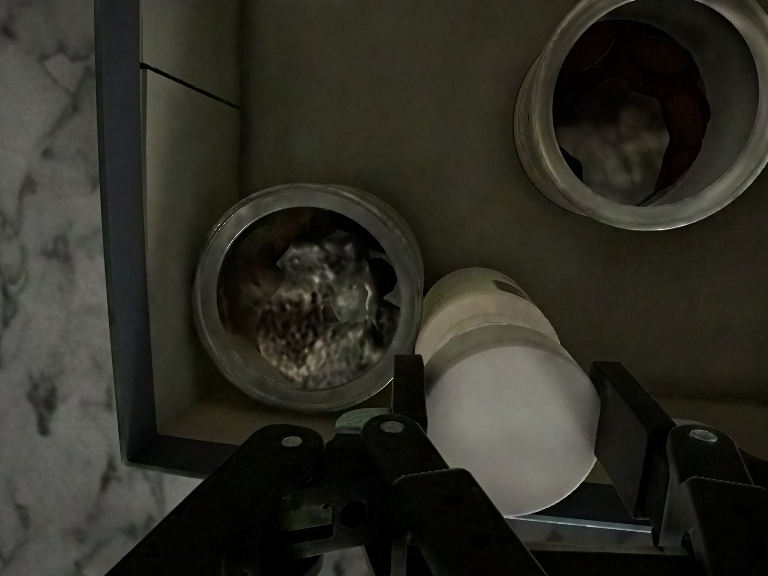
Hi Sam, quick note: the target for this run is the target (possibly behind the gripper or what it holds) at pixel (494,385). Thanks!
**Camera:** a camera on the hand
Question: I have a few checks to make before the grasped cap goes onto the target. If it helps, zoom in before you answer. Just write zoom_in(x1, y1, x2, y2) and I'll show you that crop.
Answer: zoom_in(350, 220, 700, 570)
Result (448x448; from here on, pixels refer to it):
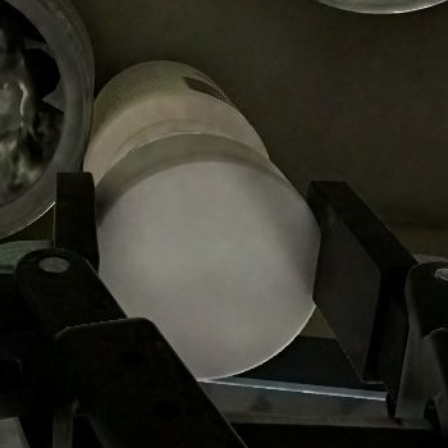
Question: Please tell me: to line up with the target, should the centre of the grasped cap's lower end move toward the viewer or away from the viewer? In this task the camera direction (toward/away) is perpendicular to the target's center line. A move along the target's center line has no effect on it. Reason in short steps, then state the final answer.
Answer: Leading end at (190, 240), target at (184, 211)
Gap along the axis ≈ 29.4 mm
Pushed straight on, it lands at (177, 199)
Its miss has a component of 14.0 px toward the viewer
Scale that way ≈ 3.93 px/mm
Offset = 14.0 / 3.93 = 3.6 mm
Answer: away
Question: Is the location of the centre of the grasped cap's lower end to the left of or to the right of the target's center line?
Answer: left
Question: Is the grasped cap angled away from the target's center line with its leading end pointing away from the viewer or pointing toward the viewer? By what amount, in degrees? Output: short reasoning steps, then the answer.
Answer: If it were straight, the grasped cap would be seen about 21° from end-on
It's seen about 25° from end-on
Its tail end leans 25 - 21 = 4° away from the viewer, so its leading end points toward the viewer
Answer: toward, 4°
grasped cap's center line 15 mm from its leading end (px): (203, 271)
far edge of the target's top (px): (208, 287)
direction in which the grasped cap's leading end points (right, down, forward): [0.01, -0.22, 0.97]
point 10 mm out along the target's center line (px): (189, 224)
